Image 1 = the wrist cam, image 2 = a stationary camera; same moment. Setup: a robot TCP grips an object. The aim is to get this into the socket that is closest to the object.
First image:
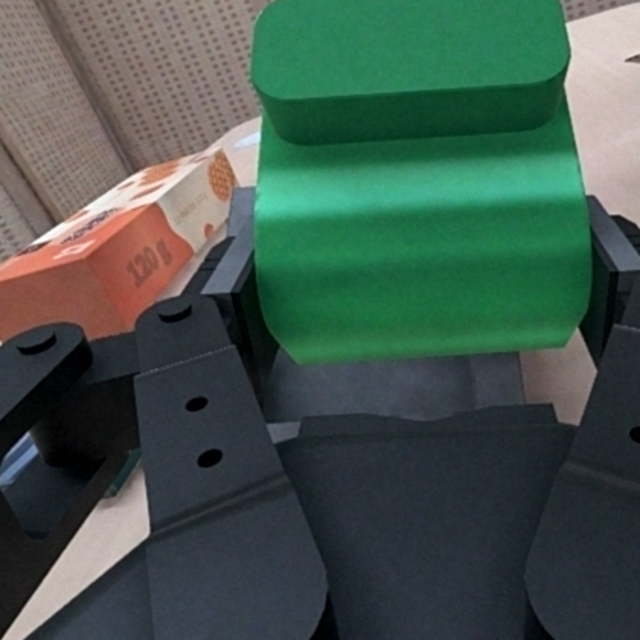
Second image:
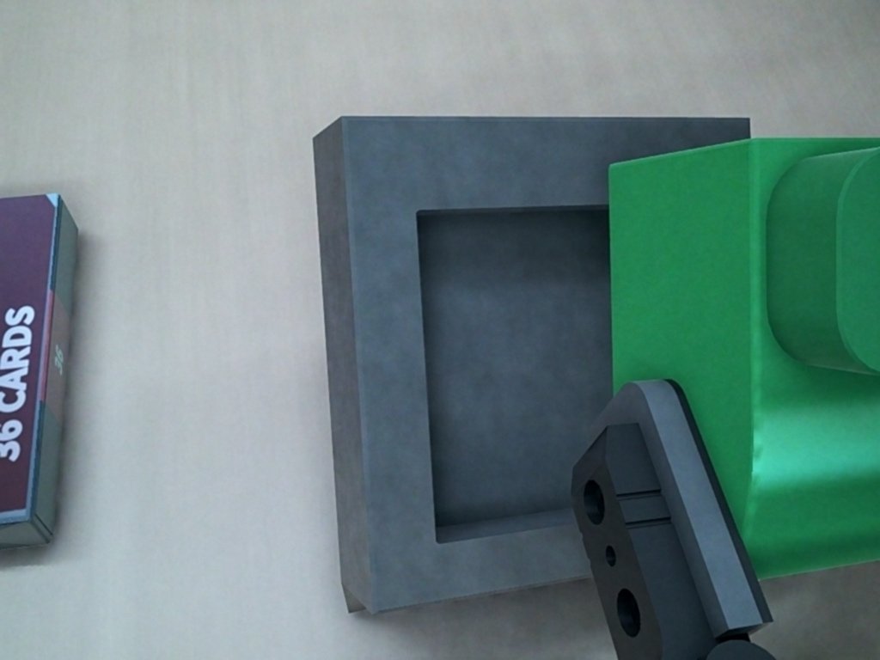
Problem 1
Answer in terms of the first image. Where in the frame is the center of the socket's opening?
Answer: [363, 311]
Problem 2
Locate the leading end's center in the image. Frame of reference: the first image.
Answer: [424, 237]
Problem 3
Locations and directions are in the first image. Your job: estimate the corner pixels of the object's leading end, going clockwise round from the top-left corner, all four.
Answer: [306, 144], [530, 129], [566, 348], [297, 365]
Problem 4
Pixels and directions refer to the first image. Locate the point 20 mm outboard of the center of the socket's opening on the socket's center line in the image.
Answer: [355, 282]
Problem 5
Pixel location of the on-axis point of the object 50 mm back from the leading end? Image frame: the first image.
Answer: [412, 106]
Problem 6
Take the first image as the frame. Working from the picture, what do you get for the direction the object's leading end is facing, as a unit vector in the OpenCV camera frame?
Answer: [0.03, 0.43, 0.90]
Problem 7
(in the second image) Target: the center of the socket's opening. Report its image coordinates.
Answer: [575, 364]
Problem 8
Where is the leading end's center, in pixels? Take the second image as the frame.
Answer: [771, 344]
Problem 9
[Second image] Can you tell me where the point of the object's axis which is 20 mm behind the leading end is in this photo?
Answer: [853, 355]
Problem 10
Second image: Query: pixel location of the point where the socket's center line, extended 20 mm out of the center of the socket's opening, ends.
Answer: [626, 370]
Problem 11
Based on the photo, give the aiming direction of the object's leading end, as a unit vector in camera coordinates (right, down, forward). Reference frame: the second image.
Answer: [-0.32, -0.07, 0.95]
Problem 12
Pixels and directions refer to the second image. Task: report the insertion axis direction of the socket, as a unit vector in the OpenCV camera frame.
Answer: [-0.34, -0.01, 0.94]
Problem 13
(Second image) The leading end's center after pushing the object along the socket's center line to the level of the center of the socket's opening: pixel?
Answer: [657, 339]
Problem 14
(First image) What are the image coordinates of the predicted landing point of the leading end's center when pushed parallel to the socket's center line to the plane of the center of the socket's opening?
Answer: [426, 296]
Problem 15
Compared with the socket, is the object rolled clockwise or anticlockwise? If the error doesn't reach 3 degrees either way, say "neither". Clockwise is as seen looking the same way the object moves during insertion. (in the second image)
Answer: neither
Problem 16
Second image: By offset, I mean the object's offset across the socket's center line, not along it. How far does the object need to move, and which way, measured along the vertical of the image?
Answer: 6.4 mm toward the bottom
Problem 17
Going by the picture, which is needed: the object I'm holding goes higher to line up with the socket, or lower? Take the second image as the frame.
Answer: lower
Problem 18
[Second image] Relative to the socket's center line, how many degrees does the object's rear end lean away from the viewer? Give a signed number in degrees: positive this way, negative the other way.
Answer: -1.1
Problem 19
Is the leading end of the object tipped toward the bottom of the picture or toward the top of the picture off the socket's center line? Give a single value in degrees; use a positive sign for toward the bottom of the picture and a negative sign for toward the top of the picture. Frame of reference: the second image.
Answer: -3.3
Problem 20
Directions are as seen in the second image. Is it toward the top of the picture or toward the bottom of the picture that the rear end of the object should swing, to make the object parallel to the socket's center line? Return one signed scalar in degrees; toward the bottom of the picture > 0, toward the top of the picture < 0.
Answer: -3.3
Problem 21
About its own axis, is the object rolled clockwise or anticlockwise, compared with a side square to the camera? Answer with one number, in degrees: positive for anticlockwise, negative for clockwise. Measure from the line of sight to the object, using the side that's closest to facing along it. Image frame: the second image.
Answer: 10.2
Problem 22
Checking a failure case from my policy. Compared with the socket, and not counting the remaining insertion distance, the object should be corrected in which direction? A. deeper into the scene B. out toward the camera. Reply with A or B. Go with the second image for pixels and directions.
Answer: B
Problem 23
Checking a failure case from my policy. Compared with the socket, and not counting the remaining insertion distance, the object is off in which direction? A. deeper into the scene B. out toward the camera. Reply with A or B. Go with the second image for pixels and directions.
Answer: A
